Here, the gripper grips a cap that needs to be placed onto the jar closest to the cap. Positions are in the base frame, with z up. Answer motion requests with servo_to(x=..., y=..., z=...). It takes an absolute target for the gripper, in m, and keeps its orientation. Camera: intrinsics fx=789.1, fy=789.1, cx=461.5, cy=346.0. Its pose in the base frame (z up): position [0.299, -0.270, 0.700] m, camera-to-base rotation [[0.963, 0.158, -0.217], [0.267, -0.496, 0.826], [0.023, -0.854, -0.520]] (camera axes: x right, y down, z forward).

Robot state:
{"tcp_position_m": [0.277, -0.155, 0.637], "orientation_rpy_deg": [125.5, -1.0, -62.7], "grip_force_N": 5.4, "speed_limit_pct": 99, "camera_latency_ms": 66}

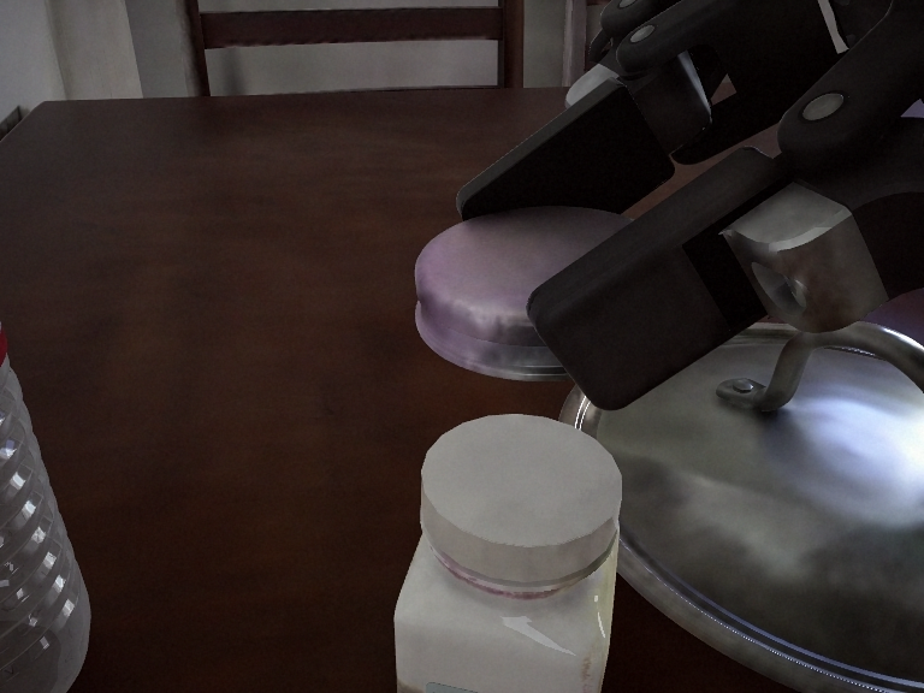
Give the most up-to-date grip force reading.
5.4 N
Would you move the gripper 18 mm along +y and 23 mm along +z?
servo_to(x=0.277, y=-0.137, z=0.660)
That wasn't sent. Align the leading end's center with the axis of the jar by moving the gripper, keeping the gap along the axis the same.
servo_to(x=0.275, y=-0.156, z=0.637)
